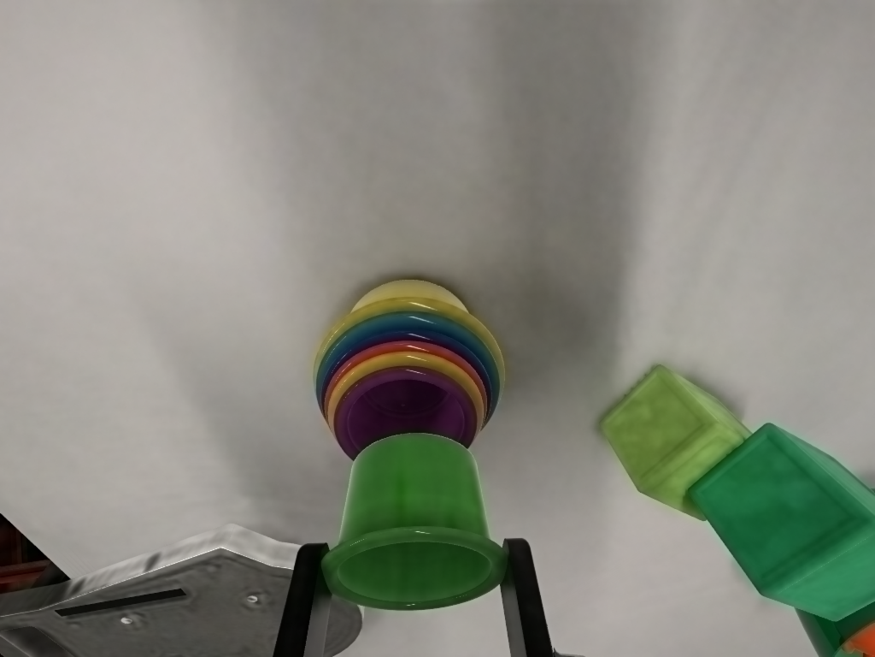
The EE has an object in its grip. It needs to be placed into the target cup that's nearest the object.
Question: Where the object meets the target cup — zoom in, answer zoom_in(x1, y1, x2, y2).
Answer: zoom_in(220, 240, 560, 580)
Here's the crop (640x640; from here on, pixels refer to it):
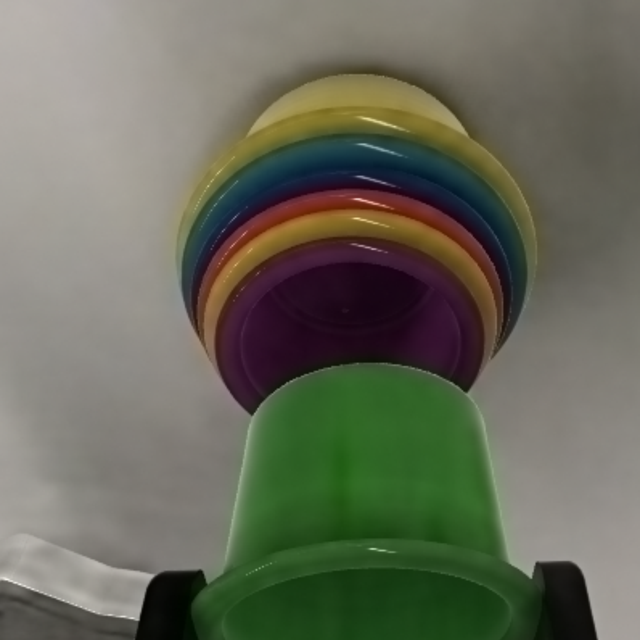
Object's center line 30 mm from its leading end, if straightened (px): [369, 574]
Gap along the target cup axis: 21.4 mm
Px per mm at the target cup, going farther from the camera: 3.5
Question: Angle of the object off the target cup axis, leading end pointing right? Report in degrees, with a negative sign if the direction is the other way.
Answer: 0
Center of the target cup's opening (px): [351, 355]
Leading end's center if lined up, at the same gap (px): [350, 433]
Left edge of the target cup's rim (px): [236, 358]
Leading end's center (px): [367, 426]
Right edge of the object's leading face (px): [477, 424]
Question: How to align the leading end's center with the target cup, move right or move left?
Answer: Left
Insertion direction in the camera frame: [-0.06, -0.48, 0.88]
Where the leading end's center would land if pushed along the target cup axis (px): [366, 349]
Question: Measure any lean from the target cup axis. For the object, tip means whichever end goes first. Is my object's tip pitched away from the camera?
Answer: No.
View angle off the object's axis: 57 deg
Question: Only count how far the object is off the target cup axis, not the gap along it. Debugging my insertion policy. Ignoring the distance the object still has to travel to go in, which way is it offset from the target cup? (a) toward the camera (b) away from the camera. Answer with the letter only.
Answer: a
